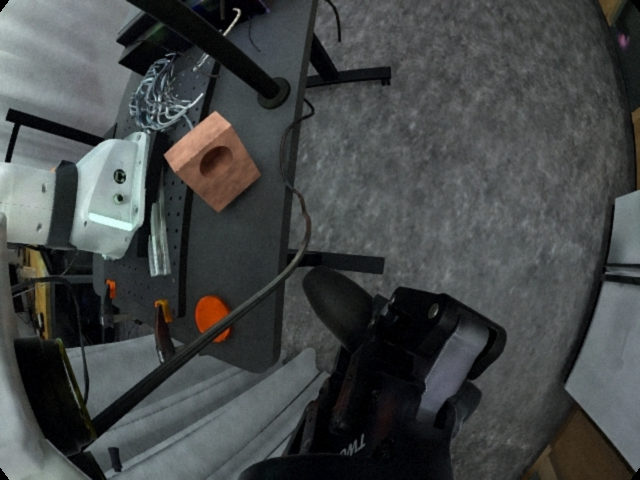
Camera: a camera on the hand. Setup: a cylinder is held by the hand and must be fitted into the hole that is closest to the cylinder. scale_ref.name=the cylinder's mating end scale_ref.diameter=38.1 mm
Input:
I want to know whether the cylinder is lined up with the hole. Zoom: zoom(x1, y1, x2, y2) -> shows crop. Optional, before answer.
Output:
zoom(100, 40, 400, 340)
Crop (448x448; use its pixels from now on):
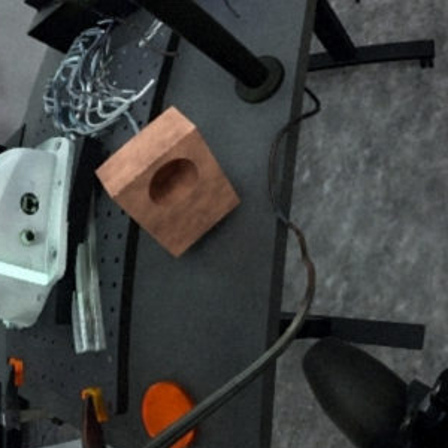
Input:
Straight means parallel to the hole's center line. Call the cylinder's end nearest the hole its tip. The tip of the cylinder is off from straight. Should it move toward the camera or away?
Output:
toward
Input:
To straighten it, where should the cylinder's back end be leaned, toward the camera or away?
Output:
It should be leaned away from the camera.
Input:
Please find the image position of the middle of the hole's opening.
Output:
(174,183)
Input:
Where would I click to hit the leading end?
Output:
(319,354)
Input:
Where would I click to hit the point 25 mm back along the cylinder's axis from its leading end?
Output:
(349,384)
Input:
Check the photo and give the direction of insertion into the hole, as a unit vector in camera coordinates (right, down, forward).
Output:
[-0.66, -0.67, 0.33]
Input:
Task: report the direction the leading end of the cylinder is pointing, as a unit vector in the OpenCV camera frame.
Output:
[-0.60, -0.53, 0.60]
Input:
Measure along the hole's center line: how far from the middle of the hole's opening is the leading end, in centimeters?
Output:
16.33 cm
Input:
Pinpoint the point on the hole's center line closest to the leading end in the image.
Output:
(323,350)
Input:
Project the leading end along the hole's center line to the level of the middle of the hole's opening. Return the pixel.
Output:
(170,185)
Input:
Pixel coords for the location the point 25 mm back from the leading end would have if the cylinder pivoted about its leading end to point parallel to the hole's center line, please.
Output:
(351,388)
